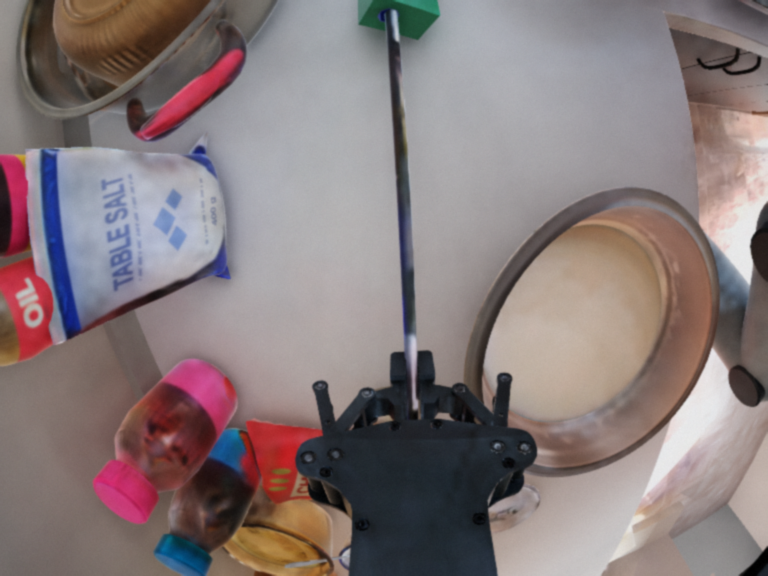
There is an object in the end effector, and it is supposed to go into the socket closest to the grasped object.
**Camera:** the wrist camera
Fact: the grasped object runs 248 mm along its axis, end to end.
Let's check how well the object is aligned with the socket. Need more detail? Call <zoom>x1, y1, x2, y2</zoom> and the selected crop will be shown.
<zoom>350, 0, 450, 100</zoom>
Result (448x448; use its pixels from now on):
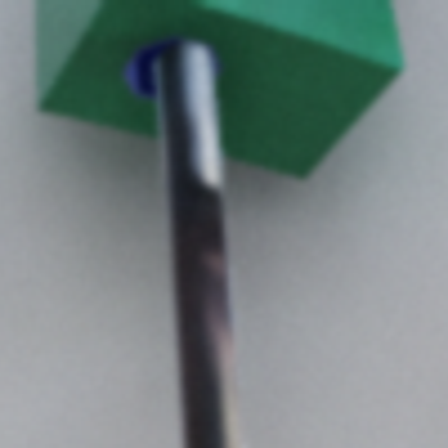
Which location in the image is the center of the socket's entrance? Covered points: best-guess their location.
(172, 70)
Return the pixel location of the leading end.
(183, 57)
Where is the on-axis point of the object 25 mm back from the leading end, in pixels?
(192, 176)
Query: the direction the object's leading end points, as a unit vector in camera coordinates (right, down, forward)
[-0.04, -1.00, 0.00]
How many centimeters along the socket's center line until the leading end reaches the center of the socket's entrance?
0.12 cm
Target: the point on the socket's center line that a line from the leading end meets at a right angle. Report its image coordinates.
(172, 75)
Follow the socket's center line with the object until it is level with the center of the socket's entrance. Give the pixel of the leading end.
(182, 52)
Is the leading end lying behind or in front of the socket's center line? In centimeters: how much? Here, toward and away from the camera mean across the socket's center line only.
0.38 cm in front
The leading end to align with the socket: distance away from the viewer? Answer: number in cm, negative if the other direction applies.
0.38
